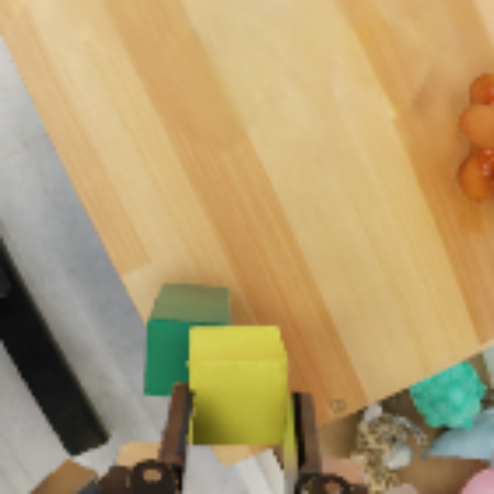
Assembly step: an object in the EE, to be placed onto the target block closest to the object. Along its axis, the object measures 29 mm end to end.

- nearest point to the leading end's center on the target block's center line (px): (185, 365)

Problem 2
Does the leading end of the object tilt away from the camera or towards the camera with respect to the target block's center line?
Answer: towards

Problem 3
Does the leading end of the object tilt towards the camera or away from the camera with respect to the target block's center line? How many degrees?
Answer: 4° towards

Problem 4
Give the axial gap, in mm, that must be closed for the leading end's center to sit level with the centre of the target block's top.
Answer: Unclear from this far: about 0 to 16 mm. A closer look would settle it.
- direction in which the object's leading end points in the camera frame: [-0.03, -0.27, 0.96]

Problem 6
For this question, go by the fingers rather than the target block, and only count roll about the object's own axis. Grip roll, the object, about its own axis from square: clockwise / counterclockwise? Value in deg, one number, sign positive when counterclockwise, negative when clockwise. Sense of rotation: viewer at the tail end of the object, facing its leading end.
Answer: +6
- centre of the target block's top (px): (186, 361)

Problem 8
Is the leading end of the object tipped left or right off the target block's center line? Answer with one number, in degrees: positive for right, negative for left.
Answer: -2
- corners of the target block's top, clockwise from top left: (147, 317), (231, 324), (224, 402), (143, 395)
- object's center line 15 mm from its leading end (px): (236, 384)
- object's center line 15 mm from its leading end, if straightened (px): (235, 381)
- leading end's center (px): (234, 365)
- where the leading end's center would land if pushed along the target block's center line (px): (233, 360)

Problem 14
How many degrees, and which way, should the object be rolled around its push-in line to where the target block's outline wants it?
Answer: 5° clockwise.

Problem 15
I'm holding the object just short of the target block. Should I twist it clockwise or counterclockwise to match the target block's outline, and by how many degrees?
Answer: Clockwise, 5 degrees.
